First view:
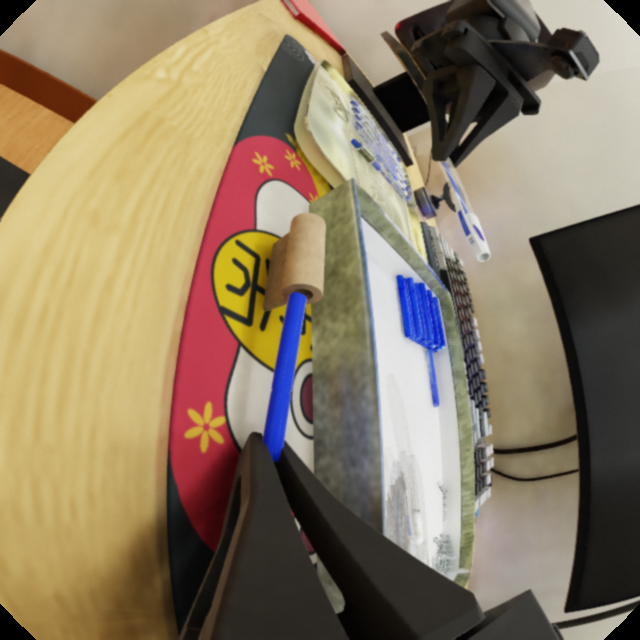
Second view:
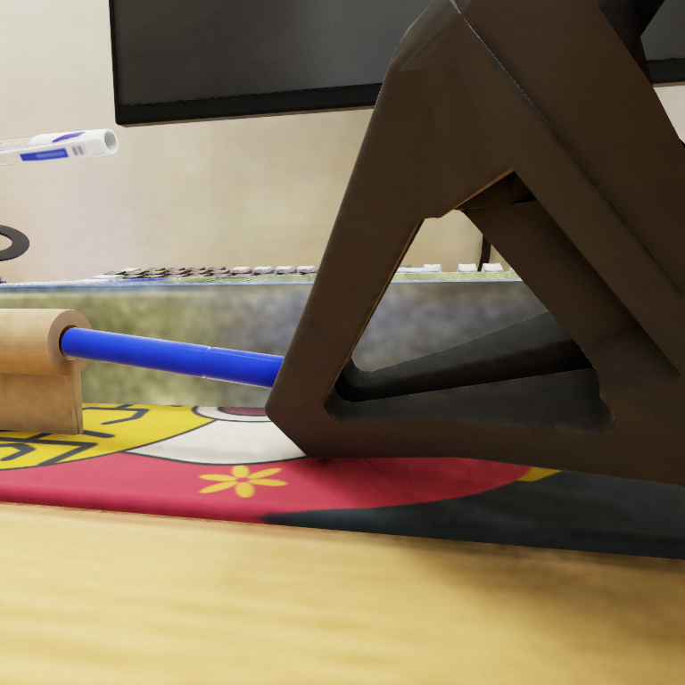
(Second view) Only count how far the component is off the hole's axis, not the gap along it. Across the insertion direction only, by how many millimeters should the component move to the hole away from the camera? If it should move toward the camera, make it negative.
+3 mm
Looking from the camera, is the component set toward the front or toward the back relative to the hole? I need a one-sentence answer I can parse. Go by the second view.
It is set toward the front.
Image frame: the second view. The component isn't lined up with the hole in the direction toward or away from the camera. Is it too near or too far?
Too near
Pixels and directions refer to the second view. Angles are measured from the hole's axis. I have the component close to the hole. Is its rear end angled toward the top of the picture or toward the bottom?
Bottom
